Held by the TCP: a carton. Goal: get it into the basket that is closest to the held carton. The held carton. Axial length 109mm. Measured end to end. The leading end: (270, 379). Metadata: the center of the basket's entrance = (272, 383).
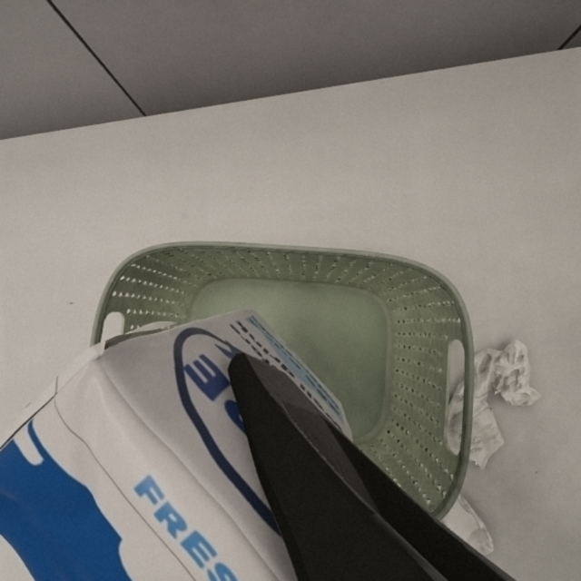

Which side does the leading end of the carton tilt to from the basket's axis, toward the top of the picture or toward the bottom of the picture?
Up

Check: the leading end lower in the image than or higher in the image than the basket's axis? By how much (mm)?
Higher, 6.9 mm

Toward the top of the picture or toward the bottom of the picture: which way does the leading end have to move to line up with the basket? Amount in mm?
Down, 6.9 mm

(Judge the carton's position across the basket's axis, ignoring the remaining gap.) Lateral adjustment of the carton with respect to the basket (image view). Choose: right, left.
Left
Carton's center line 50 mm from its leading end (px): (245, 423)
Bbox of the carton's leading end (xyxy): [199, 305, 345, 455]
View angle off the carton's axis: 18°
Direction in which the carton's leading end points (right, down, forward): [0.10, -0.01, 0.99]
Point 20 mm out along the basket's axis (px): (266, 392)

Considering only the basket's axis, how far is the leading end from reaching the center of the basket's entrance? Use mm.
Can't tell exactly from nearly end-on: about 12 to 32 mm. A side view would settle it.
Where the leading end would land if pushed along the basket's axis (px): (276, 370)
